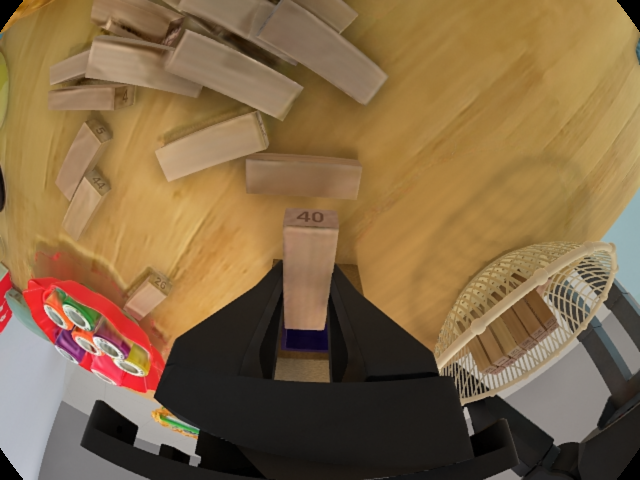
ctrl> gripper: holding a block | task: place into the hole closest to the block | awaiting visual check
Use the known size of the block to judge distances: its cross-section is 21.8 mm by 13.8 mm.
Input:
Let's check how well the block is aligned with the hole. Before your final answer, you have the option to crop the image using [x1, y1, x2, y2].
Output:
[220, 200, 400, 380]
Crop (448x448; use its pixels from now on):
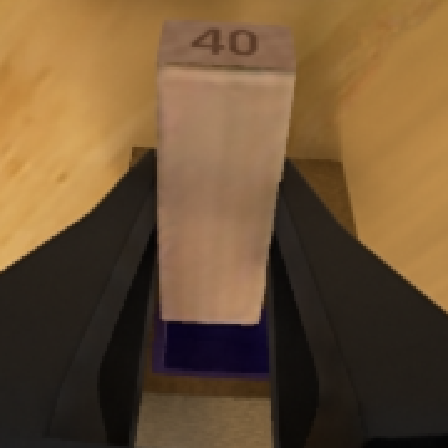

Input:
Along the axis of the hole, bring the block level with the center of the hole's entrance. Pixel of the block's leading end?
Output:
x=208, y=316

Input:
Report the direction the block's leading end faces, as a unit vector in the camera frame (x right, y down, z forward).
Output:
[-0.08, 0.81, 0.58]

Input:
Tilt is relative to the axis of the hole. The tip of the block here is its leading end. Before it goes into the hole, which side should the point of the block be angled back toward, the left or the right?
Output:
It should be angled back toward the left.

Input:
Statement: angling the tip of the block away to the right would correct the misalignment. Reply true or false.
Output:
false

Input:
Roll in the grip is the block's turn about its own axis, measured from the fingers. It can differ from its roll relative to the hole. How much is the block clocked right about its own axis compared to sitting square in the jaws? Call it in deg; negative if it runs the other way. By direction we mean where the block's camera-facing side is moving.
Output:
1

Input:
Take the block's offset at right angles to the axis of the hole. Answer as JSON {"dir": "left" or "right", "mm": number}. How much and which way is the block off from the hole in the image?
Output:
{"dir": "left", "mm": 3.6}

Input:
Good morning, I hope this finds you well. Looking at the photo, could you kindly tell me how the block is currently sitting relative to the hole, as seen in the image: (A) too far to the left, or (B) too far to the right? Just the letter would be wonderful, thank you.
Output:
A

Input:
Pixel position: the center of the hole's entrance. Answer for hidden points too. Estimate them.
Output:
x=221, y=339

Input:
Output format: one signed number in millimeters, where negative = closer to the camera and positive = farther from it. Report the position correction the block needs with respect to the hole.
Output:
-6.0

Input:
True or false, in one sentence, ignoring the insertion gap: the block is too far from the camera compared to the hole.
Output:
True, it is too far from the camera.

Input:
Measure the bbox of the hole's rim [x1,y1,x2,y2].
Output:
[161, 304, 280, 374]

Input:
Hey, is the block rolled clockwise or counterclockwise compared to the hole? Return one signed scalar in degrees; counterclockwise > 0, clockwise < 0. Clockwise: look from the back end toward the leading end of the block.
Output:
0

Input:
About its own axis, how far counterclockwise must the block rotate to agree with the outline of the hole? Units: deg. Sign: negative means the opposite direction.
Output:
0

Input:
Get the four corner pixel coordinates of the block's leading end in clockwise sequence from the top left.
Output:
x=165, y=273, x=257, y=278, x=259, y=325, x=160, y=320

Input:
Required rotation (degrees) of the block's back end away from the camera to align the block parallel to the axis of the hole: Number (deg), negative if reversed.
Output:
2

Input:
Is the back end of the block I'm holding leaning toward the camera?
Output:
Yes.

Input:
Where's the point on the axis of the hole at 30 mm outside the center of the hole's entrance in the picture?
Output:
x=234, y=250

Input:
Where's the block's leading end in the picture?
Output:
x=210, y=299

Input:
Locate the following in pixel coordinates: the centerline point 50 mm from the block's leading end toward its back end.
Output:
x=221, y=122

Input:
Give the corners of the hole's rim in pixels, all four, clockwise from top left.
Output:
x=166, y=304, x=276, y=310, x=280, y=374, x=161, y=368
